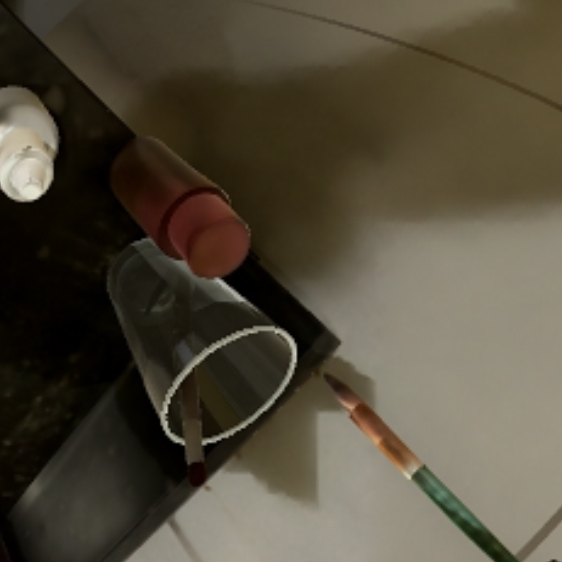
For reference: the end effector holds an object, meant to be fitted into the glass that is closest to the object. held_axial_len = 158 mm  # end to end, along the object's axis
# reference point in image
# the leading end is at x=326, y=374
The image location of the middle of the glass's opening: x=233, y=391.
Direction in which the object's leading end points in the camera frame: [-0.58, -0.53, 0.62]
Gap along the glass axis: 29.4 mm
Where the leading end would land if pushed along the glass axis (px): x=280, y=327

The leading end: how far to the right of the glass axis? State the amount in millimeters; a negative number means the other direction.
32.0

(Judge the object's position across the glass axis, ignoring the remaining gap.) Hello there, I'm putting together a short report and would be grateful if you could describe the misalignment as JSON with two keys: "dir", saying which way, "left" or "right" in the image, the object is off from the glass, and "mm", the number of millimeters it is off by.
{"dir": "right", "mm": 32.0}

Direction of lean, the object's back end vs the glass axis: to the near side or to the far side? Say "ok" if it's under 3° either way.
Near side

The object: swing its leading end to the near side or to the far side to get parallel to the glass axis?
Near side

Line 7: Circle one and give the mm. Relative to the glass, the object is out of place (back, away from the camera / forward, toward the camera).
Forward, toward the camera, 13.6 mm

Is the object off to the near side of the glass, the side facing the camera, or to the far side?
near
